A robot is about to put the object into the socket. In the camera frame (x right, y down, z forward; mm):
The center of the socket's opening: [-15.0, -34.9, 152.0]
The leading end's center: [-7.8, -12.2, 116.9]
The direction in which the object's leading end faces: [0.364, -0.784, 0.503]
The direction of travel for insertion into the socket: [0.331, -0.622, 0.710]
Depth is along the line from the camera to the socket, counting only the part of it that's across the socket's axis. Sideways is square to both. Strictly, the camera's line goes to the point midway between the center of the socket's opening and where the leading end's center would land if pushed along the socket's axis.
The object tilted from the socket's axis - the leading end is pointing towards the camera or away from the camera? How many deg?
14° towards

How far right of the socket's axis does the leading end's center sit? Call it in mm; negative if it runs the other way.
13.4

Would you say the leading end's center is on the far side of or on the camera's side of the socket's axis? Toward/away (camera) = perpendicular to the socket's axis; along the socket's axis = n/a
camera's side
